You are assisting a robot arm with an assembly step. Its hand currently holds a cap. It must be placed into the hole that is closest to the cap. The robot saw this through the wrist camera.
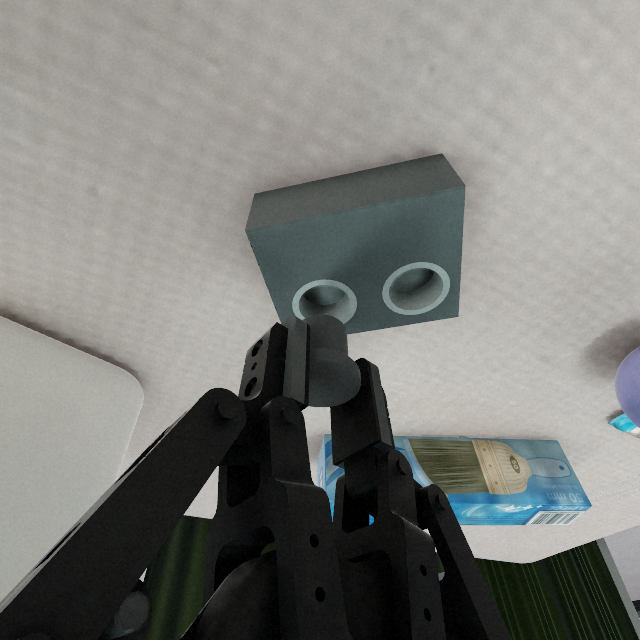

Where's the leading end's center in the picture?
(321, 330)
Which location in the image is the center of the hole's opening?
(324, 305)
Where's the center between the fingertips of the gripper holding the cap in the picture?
(320, 365)
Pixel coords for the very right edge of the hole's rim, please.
(350, 304)
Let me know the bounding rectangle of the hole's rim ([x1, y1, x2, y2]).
[298, 285, 350, 324]
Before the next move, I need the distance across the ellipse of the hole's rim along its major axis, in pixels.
52
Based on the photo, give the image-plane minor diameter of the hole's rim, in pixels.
39
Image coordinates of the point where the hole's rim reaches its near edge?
(324, 284)
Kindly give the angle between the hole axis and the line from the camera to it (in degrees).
41
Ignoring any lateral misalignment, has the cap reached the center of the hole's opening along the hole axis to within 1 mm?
No
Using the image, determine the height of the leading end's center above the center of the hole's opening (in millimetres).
18.0
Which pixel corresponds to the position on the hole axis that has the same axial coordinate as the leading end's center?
(325, 333)
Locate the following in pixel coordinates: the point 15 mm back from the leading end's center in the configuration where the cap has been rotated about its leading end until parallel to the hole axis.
(322, 358)
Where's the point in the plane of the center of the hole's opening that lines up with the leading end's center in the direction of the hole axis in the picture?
(320, 303)
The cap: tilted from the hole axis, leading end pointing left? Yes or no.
No
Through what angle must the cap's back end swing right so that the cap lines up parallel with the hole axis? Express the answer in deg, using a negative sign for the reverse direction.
3
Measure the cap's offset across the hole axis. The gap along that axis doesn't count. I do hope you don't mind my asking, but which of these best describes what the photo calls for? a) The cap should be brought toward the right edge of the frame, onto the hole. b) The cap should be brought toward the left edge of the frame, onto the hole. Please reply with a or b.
a
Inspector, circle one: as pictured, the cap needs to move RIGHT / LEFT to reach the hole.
Right
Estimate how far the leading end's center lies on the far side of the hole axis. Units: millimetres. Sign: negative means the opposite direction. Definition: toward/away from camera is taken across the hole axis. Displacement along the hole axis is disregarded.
-1.7
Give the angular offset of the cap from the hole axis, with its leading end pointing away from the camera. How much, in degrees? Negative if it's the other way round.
-2
